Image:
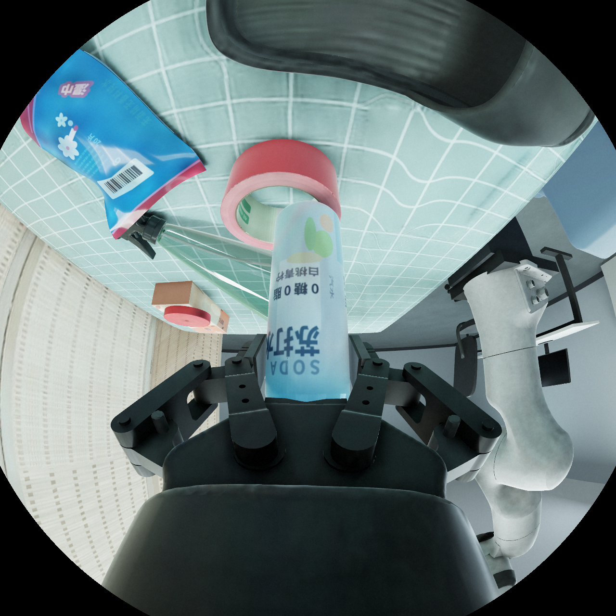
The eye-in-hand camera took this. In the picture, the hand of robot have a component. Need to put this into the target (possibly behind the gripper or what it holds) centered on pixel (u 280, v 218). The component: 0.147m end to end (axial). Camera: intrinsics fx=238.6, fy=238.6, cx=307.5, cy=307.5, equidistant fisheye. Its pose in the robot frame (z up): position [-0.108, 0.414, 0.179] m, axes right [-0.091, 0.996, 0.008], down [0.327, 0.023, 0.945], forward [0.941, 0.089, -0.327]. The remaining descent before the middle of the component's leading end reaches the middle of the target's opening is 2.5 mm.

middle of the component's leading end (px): (307, 218)
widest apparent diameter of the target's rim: 88 px
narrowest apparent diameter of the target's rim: 57 px
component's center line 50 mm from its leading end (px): (307, 271)
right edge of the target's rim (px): (324, 220)
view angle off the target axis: 50 deg
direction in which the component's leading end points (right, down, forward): [0.00, -0.94, 0.35]
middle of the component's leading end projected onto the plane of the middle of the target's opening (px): (307, 215)

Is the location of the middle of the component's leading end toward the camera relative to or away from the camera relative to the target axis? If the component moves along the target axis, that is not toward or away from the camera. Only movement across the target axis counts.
toward

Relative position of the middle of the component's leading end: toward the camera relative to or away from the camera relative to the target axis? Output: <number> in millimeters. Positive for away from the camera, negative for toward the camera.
-4.8

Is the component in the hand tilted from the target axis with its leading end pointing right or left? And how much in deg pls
right, 1 deg

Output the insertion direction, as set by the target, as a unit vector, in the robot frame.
[0.00, 0.00, -1.00]

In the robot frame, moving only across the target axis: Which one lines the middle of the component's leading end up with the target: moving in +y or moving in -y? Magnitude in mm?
-y, 22.4 mm

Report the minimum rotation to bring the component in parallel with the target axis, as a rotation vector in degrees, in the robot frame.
[-1, 1, 0]

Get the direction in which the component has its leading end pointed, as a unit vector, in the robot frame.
[0.02, 0.01, -1.00]

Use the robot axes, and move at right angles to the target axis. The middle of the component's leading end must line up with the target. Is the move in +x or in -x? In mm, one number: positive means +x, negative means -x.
5.3
